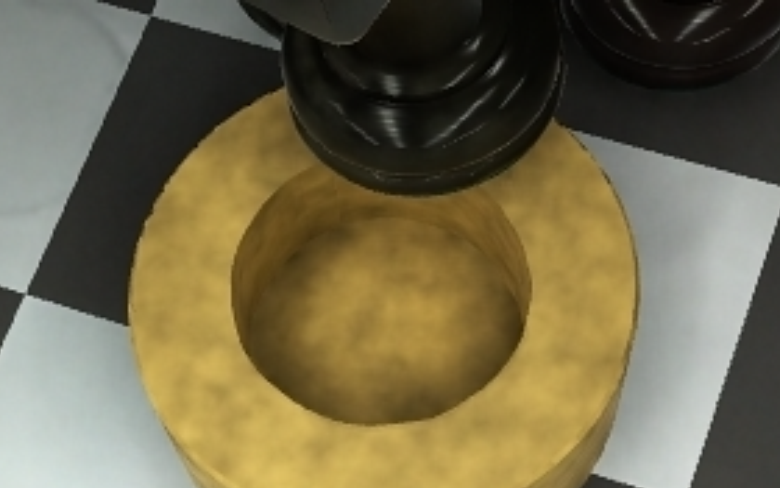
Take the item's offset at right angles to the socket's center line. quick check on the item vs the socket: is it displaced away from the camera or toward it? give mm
away from the camera, 21.4 mm
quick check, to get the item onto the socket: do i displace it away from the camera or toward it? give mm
toward the camera, 21.4 mm
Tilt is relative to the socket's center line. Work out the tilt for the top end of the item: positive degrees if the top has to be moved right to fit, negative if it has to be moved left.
+4.9°
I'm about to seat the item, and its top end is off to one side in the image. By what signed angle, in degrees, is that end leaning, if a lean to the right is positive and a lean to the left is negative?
-4.9°
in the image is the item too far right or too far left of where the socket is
too far right
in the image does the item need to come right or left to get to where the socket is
left
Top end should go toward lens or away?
toward
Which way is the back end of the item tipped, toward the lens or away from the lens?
Away from the lens
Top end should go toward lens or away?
toward
